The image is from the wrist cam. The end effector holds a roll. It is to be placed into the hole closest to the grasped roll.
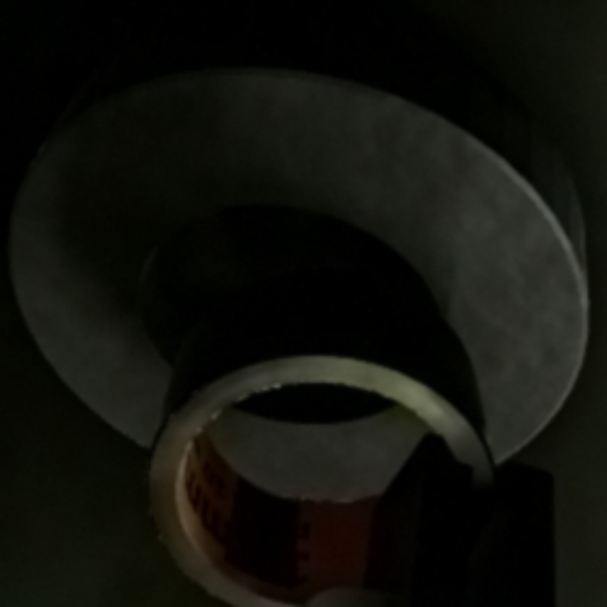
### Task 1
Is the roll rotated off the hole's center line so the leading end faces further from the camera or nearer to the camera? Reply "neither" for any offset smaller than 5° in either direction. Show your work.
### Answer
If it were straight, the roll would be seen about 50° from end-on
It's seen about 31° from end-on
Its back end leans 50 - 31 = 19° nearer to the camera, so its leading end points further from the camera
So: Further

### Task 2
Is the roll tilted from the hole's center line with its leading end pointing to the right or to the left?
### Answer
Left

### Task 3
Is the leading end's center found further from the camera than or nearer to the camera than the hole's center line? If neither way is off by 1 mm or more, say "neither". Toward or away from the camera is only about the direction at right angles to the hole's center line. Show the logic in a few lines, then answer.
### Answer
Leading end at x=323, y=404, hole at x=287, y=325
Gap along the axis ≈ 9.3 mm
Pushed straight in, it lands at x=331, y=361
Its miss has a component of 24.5 px further from the camera
Scale that way ≈ 4.31 px/mm
Offset = 24.5 / 4.31 = 5.7 mm
So: Further
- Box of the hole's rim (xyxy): [138, 205, 441, 424]
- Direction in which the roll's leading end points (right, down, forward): [-0.07, -0.24, 0.97]
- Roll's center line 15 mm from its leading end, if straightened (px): x=308, y=480
